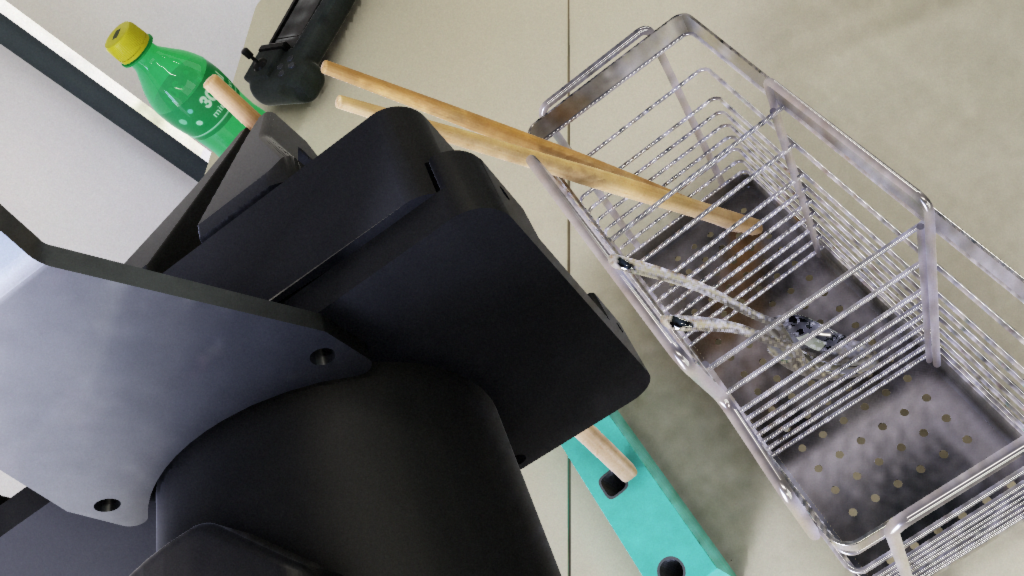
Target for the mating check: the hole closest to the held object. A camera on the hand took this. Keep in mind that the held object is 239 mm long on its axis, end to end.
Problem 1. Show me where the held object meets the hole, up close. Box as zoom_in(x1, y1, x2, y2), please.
zoom_in(590, 420, 690, 520)
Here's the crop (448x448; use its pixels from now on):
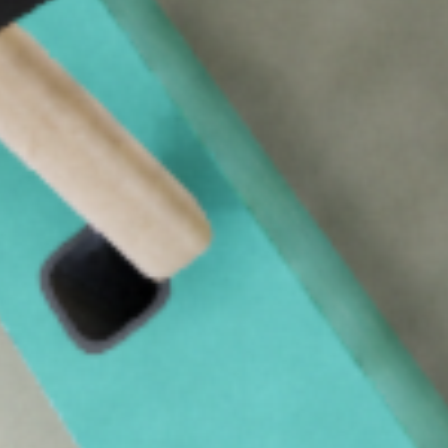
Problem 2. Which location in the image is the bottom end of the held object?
[169, 235]
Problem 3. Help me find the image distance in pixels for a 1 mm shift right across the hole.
9.3
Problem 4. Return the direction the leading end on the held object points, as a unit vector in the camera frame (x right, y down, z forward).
[0.52, 0.56, 0.64]
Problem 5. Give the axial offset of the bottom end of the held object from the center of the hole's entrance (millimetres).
2.0 mm
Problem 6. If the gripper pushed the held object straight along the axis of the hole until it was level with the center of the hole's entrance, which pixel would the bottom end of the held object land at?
[176, 239]
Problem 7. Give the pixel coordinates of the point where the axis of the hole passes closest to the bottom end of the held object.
[96, 278]
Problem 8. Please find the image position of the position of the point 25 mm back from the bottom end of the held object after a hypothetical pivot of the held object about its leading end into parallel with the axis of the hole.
[77, 169]
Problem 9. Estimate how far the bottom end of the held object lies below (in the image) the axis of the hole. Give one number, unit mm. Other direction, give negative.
-3.3
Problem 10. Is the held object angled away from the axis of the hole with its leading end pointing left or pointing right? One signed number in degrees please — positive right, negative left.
4
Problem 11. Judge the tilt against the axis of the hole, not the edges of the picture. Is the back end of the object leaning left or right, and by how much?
Left, 4°
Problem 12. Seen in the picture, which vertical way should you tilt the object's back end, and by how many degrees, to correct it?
Down, 9°
